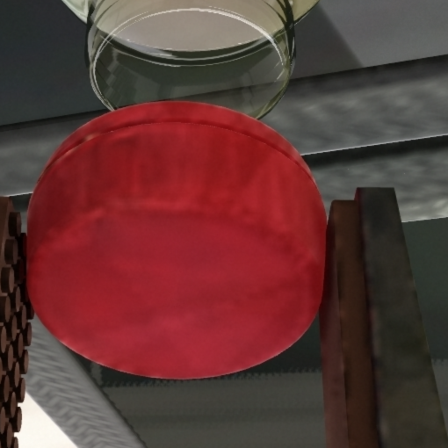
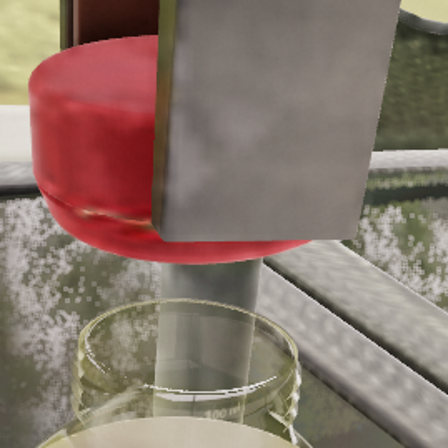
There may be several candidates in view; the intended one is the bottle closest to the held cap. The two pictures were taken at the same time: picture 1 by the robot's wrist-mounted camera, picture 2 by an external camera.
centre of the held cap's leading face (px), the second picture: [207, 205]
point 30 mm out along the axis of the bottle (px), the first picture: [189, 251]

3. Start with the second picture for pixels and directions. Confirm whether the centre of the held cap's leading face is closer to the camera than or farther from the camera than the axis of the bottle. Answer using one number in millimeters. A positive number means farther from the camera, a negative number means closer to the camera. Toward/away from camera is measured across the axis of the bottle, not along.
-1.5

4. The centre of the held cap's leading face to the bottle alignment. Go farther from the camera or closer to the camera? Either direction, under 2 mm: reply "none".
none

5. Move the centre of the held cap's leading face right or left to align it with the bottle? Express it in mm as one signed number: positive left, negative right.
+0.6

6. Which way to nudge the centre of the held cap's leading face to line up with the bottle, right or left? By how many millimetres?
0.6 mm left
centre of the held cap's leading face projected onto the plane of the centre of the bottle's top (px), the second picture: [196, 347]
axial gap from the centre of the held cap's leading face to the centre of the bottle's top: 21.5 mm
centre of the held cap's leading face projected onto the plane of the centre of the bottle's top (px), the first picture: [179, 77]
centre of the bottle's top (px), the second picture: [192, 342]

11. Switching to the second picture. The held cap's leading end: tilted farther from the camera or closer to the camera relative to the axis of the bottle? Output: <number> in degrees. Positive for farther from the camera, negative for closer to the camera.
+4

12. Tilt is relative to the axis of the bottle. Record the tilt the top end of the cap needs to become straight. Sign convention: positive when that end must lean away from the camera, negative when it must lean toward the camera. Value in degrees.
4°
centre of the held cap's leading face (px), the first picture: [177, 198]

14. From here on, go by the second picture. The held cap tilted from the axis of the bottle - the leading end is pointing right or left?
right
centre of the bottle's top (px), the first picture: [189, 77]
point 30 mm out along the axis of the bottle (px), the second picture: [206, 139]

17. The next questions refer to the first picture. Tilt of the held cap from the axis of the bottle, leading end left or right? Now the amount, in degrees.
1° right

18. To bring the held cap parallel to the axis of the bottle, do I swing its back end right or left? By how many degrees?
1° right
